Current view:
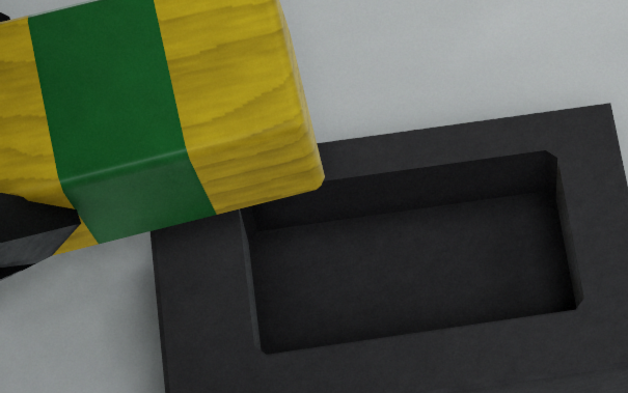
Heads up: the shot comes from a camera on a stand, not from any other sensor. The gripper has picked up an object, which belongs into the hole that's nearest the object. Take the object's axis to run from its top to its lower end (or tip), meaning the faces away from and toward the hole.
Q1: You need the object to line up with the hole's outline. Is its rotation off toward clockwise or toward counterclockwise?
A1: It's off toward counterclockwise.

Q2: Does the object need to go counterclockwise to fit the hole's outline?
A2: No

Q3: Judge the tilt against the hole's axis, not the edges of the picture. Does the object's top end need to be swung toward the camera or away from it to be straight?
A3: The top end needs to be swung away from the camera.

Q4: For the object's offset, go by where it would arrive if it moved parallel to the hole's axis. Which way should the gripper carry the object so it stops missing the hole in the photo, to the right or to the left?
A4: It should carry it to the right.

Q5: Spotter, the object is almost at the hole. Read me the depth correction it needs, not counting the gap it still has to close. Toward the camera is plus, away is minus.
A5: +13 mm

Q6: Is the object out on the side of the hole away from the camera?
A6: Yes

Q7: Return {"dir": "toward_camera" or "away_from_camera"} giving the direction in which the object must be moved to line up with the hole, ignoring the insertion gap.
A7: {"dir": "toward_camera"}

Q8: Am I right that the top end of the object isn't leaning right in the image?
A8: Yes

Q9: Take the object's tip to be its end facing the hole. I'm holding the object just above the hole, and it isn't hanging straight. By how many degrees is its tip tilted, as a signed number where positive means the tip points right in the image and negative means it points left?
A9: 4°
